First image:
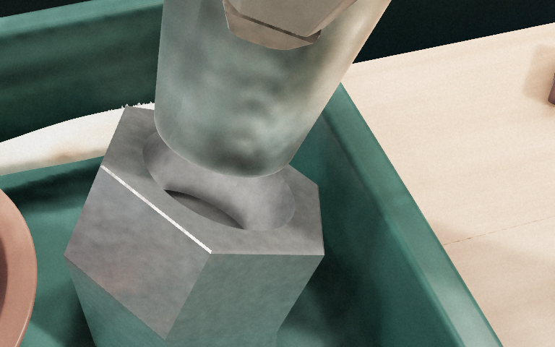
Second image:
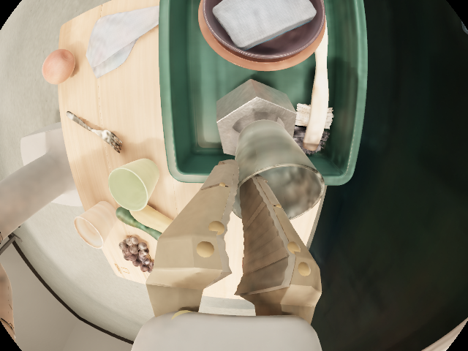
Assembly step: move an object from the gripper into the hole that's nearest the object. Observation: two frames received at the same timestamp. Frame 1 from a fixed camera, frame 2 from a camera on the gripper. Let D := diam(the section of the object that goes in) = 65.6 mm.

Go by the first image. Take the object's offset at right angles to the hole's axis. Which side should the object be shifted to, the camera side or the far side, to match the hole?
The far side, 2.3 mm.
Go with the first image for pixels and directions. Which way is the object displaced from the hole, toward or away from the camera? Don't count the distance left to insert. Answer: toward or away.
toward
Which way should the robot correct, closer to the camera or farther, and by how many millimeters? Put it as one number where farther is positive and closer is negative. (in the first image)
+2.3 mm
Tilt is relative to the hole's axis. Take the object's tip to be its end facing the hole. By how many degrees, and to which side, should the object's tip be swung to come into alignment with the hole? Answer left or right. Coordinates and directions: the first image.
6 degrees, left
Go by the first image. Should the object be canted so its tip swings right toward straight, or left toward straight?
Left
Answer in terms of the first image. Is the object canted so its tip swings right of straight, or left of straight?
Right
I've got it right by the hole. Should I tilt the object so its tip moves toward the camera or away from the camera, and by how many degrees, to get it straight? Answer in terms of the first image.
Tip toward the camera, 5°
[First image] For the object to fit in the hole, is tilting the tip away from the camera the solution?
No
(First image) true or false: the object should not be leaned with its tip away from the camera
true
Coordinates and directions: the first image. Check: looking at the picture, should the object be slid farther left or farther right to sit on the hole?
Farther right
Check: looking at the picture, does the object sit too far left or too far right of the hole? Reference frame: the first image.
Too far left
